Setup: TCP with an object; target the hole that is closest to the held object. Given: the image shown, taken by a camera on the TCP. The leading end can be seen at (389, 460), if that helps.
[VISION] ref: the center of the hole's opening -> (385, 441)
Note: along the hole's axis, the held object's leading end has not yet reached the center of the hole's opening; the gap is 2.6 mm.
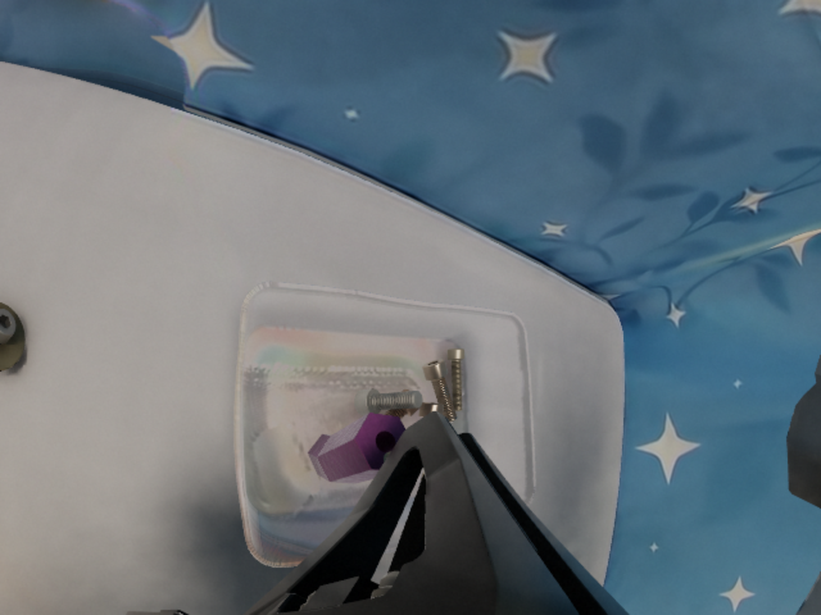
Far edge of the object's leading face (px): (395, 457)
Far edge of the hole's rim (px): (394, 438)
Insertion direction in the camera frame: [-0.53, 0.50, 0.69]
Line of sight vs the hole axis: 32°
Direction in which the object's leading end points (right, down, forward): [-0.65, 0.46, 0.61]
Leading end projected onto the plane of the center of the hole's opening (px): (385, 461)
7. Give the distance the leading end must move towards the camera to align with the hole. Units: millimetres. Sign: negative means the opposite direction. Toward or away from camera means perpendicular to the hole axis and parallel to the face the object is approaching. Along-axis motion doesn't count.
-3.2
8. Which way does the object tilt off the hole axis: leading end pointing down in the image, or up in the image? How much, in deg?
Unclear from this view: probably between 9° up and 26° down. I'd look again from closer, or from another side.
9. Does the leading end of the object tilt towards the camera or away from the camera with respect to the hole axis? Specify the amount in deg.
Unclear from this view: probably between 38° towards and 3° towards. A closer look or another angle would help.
